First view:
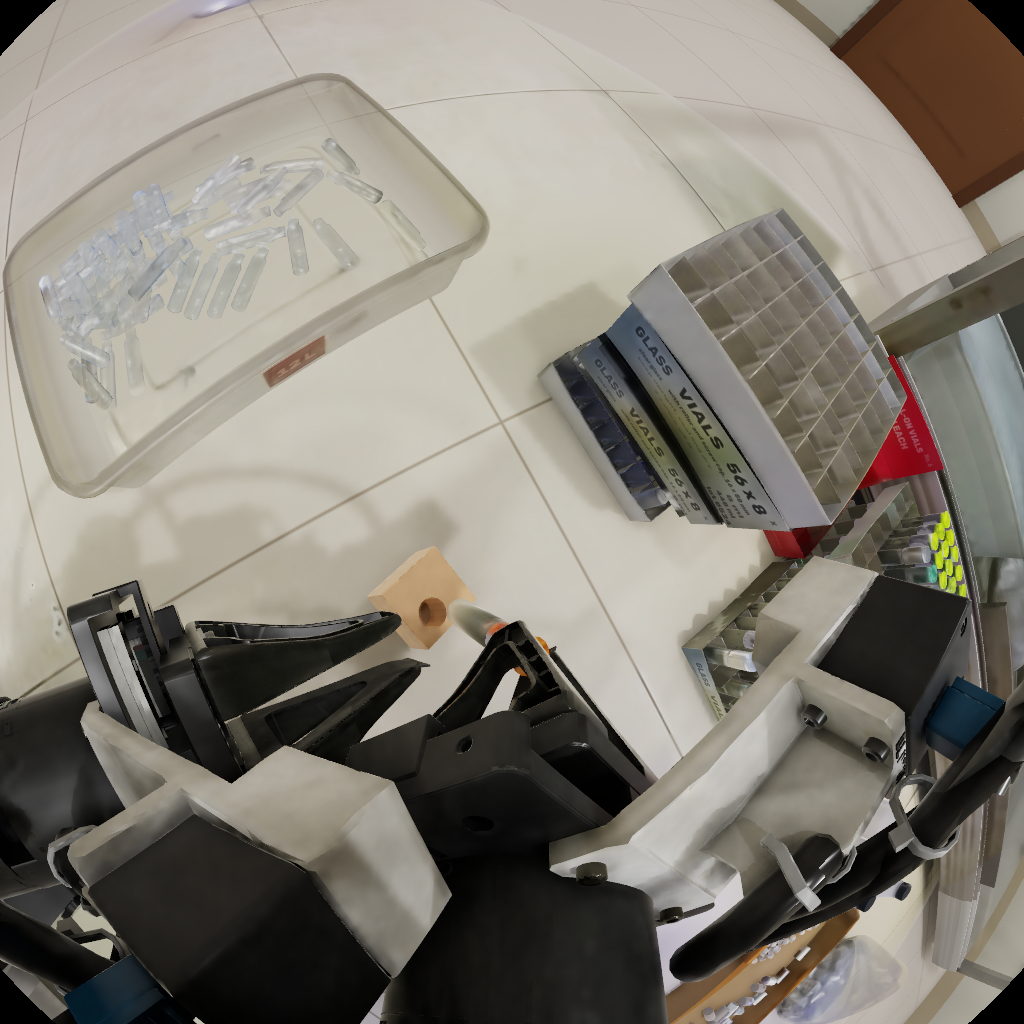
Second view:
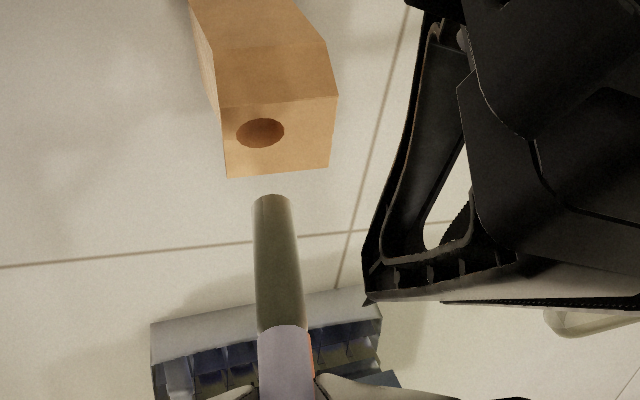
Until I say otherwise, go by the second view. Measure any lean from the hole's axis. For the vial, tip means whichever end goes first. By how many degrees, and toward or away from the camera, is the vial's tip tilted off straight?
16 degrees, away from the camera.

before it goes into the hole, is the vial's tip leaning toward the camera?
no

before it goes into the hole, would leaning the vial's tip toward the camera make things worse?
no

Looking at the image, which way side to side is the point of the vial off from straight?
Right

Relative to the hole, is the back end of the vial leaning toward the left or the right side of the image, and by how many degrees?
Toward the left side, 3 degrees

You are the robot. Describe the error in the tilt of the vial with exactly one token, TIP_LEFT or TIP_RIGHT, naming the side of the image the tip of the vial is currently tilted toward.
TIP_RIGHT
